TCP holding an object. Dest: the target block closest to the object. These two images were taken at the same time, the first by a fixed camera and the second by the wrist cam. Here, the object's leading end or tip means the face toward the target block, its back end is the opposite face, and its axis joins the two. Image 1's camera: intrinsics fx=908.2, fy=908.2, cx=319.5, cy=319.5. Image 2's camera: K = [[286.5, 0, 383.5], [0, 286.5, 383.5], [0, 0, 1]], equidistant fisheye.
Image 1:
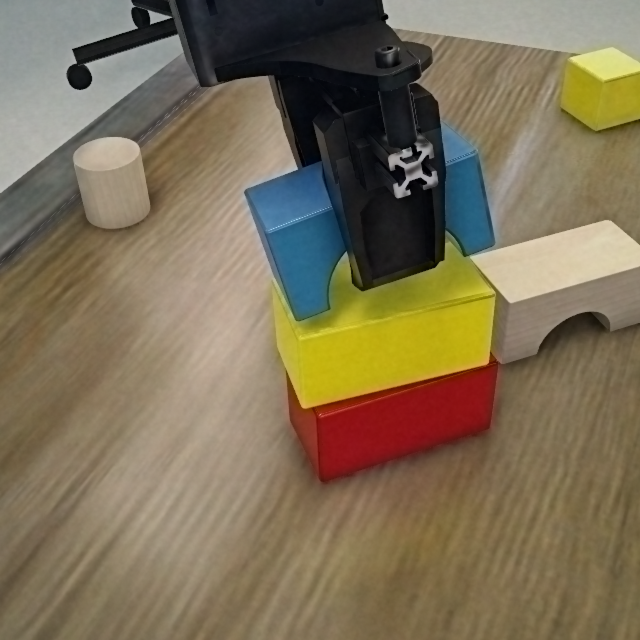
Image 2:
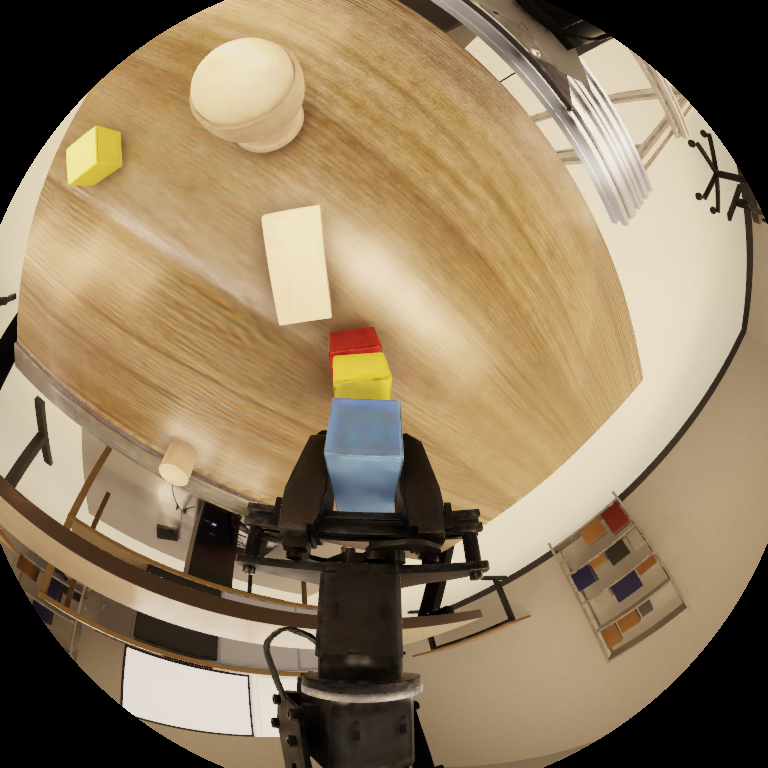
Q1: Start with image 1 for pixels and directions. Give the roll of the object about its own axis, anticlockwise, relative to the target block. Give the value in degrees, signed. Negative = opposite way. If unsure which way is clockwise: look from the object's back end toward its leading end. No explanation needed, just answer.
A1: -1
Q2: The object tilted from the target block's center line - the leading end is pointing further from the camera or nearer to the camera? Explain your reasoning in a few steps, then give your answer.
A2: Leading end at (381, 260)
10 mm back along its center line: (373, 231)
If it were straight, that would be at (382, 231)
The difference has a component of 1.8 px further from the camera
At about 2.02 px/mm, that's 1.8 / 2.02 = 0.9 mm
Its back end leans asin(0.9 / 10) = 5° that way, so its leading end points nearer to the camera
=> Nearer
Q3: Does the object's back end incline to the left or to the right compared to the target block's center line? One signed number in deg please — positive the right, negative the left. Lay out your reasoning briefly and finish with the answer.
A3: Leading end at (381, 260)
10 mm back along its center line: (373, 231)
If it were straight, that would be at (382, 231)
The difference has a component of 8.5 px to the left
At about 3.55 px/mm, that's 8.5 / 3.55 = 2.4 mm
Its back end leans asin(2.4 / 10) = 14° that way, so its leading end points to the right
=> -14
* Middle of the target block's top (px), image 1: (381, 284)
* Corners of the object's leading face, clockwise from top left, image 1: (273, 275), (457, 204), (499, 244), (296, 323)
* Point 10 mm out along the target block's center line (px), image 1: (382, 257)
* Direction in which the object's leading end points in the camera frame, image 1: [0.27, 0.80, 0.54]
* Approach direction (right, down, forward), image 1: [0.03, 0.76, 0.64]
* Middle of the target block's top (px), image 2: (364, 427)
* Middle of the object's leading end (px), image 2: (366, 438)
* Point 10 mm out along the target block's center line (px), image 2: (366, 440)
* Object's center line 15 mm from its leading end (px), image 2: (365, 463)
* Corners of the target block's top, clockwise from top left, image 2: (331, 381), (393, 376), (389, 462), (340, 467)
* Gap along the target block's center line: 8.9 mm
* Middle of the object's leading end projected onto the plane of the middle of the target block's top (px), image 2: (364, 427)
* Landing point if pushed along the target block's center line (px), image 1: (381, 284)
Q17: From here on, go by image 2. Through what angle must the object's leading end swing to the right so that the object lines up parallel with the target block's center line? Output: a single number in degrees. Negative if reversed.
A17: -11
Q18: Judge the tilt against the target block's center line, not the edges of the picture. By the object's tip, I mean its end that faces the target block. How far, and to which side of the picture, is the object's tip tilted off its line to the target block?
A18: 11° to the right
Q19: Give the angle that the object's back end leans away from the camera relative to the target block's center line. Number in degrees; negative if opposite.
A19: +10
